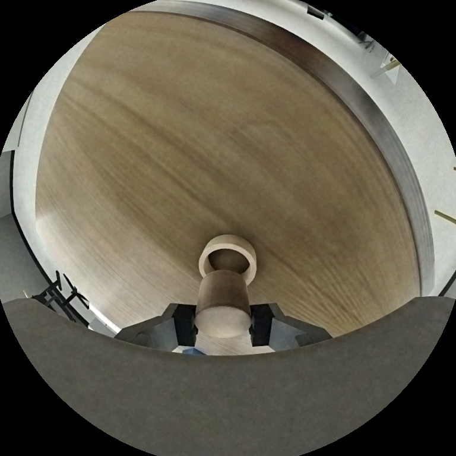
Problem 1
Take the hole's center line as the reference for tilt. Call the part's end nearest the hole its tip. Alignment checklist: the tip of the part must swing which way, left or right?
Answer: right
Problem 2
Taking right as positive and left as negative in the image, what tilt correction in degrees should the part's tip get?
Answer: 8.1°
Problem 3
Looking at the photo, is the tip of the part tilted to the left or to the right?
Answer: To the left.
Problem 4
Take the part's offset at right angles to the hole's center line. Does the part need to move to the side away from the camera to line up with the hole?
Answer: No
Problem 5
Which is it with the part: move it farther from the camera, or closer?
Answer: Move it closer to the camera, 4.2 mm.
